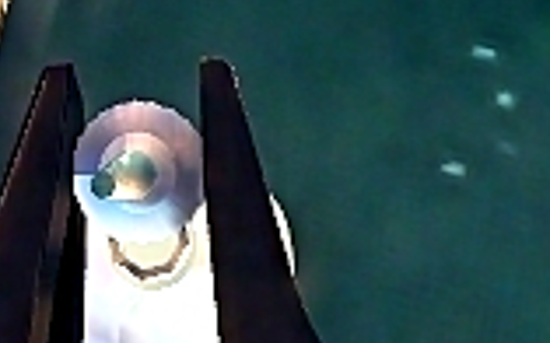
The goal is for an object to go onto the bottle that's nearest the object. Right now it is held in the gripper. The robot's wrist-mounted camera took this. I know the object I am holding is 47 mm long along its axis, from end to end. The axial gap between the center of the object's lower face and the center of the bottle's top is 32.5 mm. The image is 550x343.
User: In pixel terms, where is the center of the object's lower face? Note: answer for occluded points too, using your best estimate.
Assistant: (145, 169)
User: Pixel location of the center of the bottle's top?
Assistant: (147, 236)
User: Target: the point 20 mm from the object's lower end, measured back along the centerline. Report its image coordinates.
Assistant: (130, 174)
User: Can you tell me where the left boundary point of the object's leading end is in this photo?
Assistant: (80, 170)
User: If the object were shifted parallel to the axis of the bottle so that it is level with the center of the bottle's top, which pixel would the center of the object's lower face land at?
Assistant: (161, 205)
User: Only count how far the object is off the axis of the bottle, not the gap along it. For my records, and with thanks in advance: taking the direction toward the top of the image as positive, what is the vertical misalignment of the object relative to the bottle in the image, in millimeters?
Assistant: +5 mm
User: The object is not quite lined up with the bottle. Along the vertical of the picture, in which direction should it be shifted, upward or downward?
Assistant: Downward
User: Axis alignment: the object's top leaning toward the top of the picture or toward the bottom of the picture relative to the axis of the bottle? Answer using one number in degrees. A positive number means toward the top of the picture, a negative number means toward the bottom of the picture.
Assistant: -11
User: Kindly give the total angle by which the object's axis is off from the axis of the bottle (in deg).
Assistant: 11
